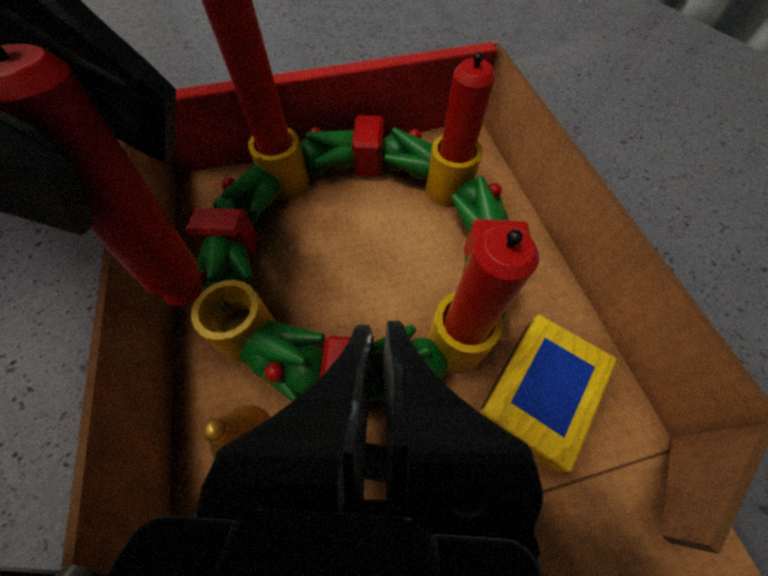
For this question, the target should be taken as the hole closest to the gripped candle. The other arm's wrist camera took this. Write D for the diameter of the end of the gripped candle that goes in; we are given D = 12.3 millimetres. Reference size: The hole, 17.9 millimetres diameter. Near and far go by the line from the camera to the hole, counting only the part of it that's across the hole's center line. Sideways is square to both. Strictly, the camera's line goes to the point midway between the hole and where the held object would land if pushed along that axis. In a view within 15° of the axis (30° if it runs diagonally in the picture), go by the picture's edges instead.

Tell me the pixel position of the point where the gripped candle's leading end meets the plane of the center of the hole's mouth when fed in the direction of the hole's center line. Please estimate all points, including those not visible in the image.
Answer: (202, 308)

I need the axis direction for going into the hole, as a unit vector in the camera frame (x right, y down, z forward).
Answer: [0.00, 0.47, 0.88]

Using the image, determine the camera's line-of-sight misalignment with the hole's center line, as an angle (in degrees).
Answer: 34 deg

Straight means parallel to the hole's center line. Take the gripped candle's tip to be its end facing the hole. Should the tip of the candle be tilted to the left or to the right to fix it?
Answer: The tip should be tilted to the right.

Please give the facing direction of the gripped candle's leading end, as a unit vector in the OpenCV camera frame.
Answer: [-0.03, 0.56, 0.83]

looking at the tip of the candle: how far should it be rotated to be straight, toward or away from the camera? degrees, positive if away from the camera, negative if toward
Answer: +3°

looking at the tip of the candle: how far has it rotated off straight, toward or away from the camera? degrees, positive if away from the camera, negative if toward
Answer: -3°

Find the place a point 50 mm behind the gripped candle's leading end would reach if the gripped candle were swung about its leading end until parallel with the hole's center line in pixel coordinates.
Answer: (64, 179)

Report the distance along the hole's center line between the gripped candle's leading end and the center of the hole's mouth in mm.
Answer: 12.6 mm

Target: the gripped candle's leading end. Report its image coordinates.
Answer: (185, 292)

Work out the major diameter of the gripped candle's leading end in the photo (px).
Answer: 41 px

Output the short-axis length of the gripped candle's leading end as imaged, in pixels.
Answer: 28 px

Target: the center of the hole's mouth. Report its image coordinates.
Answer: (224, 308)

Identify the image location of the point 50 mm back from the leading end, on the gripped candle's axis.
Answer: (83, 162)

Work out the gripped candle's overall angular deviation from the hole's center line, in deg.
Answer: 6 deg
